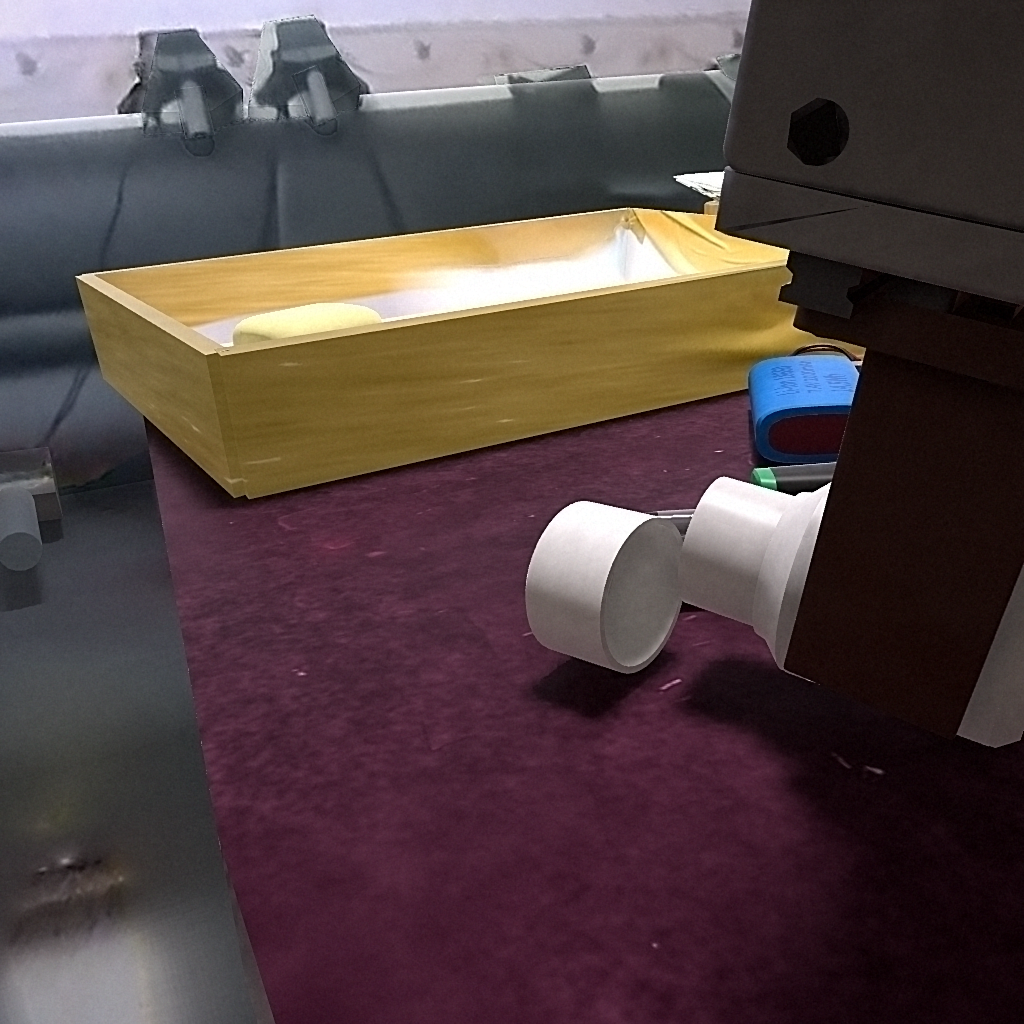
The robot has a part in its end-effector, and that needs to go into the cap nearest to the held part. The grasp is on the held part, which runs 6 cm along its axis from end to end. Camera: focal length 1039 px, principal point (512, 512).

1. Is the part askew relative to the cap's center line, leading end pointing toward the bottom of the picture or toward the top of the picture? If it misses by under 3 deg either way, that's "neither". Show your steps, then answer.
Leading end at (706, 540)
50 mm back along its center line: (986, 628)
If it were straight, that would be at (986, 603)
The difference has a component of 23.3 px toward the bottom of the picture
At about 6.18 px/mm, that's 23.3 / 6.18 = 3.8 mm
Its tail end leans asin(3.8 / 50) = 4° that way, so its leading end points toward the top of the picture
Answer: Up

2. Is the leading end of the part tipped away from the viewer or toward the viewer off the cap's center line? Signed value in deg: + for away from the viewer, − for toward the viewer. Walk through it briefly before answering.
If it were straight, the part would be seen about 63° from end-on
It's seen about 72° from end-on
Its tail end leans 72 - 63 = 9° away from the viewer, so its leading end points toward the viewer
Answer: -9

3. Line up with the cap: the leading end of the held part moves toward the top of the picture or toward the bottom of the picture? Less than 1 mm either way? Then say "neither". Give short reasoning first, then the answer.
Leading end at (706, 540), cap at (645, 595)
Gap along the axis ≈ 7.9 mm
Pushed straight in, it lands at (670, 532)
Its miss has a component of 67.7 px toward the top of the picture
Scale that way ≈ 5.23 px/mm
Offset = 67.7 / 5.23 = 12.9 mm
Answer: Down

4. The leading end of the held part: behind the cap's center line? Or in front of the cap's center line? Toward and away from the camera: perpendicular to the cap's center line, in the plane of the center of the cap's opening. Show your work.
Leading end at (706, 540), cap at (645, 595)
Gap along the axis ≈ 7.9 mm
Pushed straight in, it lands at (670, 532)
Its miss has a component of 8.8 px away from the viewer
Scale that way ≈ 2.56 px/mm
Offset = 8.8 / 2.56 = 3.4 mm
Answer: Behind

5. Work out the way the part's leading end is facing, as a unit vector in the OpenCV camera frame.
[-0.83, -0.28, 0.48]

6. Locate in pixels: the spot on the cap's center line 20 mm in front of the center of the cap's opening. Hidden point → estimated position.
(741, 621)

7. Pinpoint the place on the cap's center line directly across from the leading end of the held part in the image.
(681, 605)

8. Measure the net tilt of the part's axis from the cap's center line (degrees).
10 deg
